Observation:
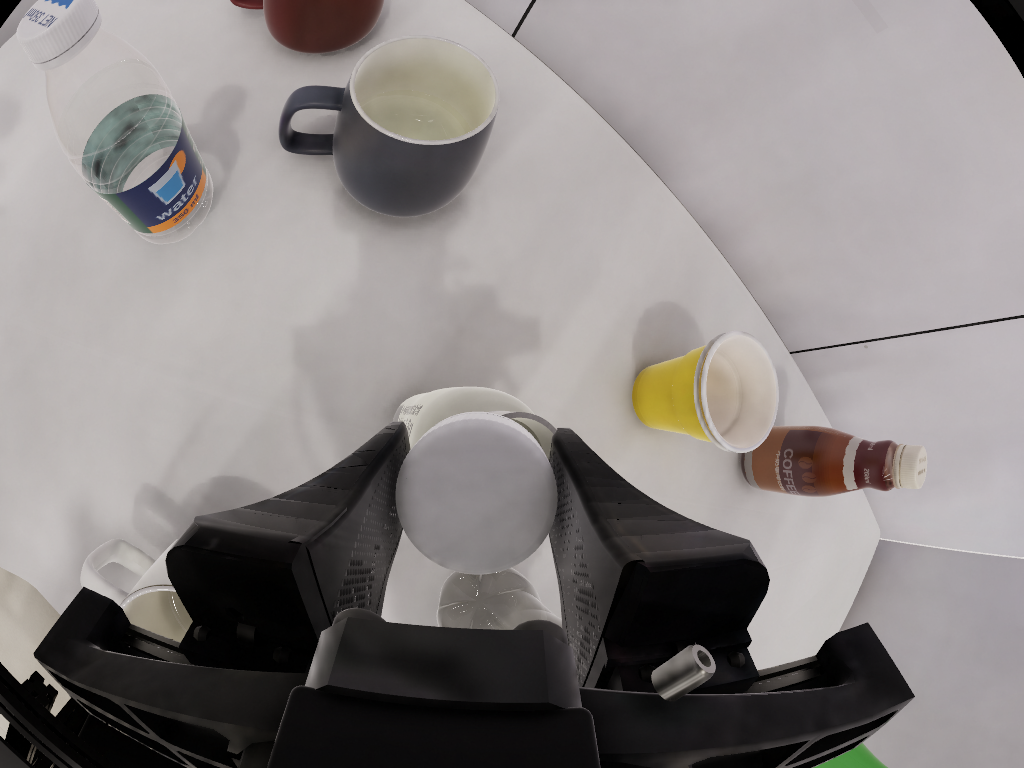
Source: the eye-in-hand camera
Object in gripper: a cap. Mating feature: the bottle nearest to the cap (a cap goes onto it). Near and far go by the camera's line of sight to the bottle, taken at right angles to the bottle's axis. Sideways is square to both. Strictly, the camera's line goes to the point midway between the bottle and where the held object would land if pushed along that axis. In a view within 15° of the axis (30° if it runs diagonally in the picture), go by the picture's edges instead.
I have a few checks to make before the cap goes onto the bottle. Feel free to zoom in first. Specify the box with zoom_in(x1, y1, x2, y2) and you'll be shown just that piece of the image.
zoom_in(240, 250, 590, 600)
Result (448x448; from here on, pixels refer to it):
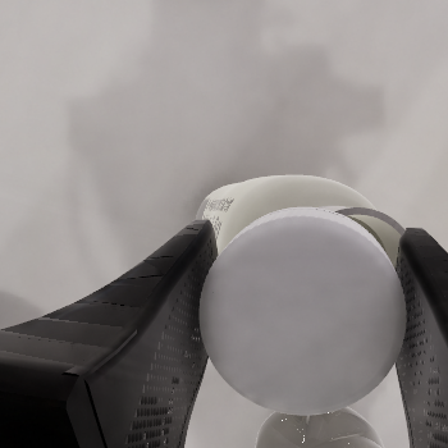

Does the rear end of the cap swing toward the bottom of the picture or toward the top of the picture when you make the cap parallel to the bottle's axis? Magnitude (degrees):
11 deg up

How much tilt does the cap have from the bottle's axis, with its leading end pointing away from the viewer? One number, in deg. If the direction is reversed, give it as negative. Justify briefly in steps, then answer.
Leading end at [304, 299]
10 mm back along its center line: [303, 311]
If it were straight, that would be at [319, 307]
The difference has a component of 12.4 px toward the viewer
At about 4.92 px/mm, that's 12.4 / 4.92 = 2.5 mm
Its rear end leans asin(2.5 / 10) = 14° that way, so its leading end points away from the viewer
So: 14

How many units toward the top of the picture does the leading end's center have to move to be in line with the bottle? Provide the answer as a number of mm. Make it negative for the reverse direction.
8.5

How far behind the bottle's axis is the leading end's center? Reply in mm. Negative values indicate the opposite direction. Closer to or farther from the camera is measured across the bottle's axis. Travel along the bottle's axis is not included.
-12.9

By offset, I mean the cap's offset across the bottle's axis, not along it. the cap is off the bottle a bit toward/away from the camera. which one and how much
toward, 12.9 mm
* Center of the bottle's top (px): [357, 279]
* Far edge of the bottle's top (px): [416, 302]
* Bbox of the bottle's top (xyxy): [288, 207, 420, 349]
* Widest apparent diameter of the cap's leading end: 185 px
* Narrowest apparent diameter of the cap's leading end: 177 px
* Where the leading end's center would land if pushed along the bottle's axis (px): [293, 293]
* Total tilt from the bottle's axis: 19 deg
